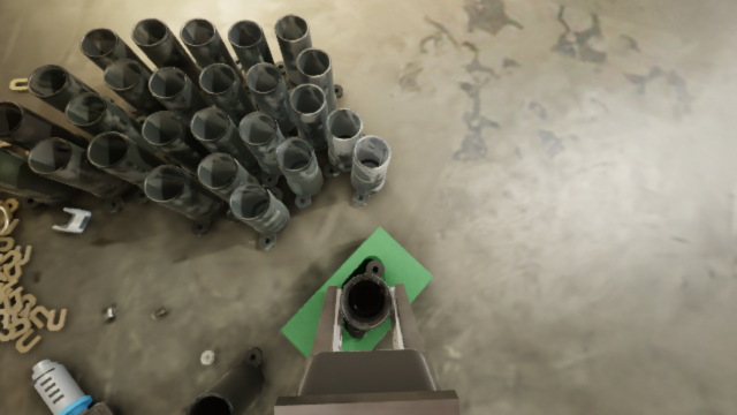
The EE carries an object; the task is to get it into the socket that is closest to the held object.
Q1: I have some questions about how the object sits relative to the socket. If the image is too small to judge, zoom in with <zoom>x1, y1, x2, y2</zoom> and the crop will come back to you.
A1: <zoom>300, 240, 450, 390</zoom>
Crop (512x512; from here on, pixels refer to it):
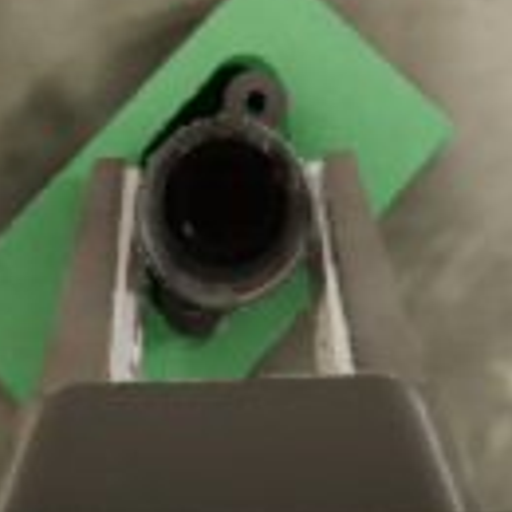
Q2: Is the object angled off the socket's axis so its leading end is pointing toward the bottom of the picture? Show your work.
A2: Leading end at (225, 198)
30 mm back along its center line: (225, 205)
If it were straight, that would be at (238, 213)
The difference has a component of 7.4 px toward the top of the picture
At about 8.01 px/mm, that's 7.4 / 8.01 = 0.9 mm
Its back end leans asin(0.9 / 30) = 2° that way, so its leading end points toward the bottom of the picture
=> Yes
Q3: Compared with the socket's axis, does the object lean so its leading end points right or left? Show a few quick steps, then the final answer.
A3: Leading end at (225, 198)
30 mm back along its center line: (225, 205)
If it were straight, that would be at (238, 213)
The difference has a component of 13.7 px left
At about 7.63 px/mm, that's 13.7 / 7.63 = 1.8 mm
Its back end leans asin(1.8 / 30) = 3° that way, so its leading end points right
=> Right
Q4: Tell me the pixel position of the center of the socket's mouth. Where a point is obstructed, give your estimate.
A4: (215, 197)
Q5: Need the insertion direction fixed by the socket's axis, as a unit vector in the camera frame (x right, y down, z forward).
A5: [-0.06, 0.24, 0.97]
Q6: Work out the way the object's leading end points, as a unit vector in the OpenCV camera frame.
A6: [0.00, 0.27, 0.96]
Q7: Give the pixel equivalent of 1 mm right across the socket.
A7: 6.2
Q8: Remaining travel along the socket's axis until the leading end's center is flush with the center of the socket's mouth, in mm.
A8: Unclear when looking along the axis: probably 0 to 13 mm. A look from the side would settle it.
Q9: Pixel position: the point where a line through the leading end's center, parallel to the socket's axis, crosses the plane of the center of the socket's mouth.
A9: (225, 197)
